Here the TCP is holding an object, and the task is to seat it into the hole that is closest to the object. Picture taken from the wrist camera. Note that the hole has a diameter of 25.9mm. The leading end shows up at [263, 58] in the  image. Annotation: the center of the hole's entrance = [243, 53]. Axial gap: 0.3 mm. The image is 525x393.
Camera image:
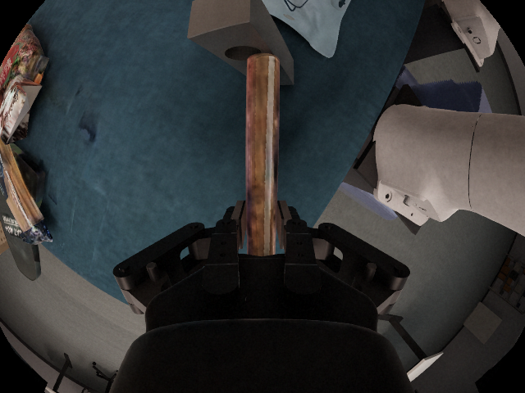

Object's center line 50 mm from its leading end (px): [262, 121]
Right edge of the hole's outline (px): [261, 53]
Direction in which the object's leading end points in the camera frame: [0.01, -0.96, -0.27]
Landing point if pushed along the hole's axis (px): [263, 58]
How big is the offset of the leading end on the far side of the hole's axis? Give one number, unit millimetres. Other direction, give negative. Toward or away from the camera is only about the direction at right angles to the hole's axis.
+8.0
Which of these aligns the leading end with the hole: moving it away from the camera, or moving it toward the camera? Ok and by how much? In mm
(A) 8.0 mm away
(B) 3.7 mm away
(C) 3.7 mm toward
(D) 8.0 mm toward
D
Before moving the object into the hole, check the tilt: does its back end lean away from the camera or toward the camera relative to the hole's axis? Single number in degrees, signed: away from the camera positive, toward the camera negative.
0
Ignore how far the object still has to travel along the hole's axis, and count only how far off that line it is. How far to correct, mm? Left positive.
14.5 mm
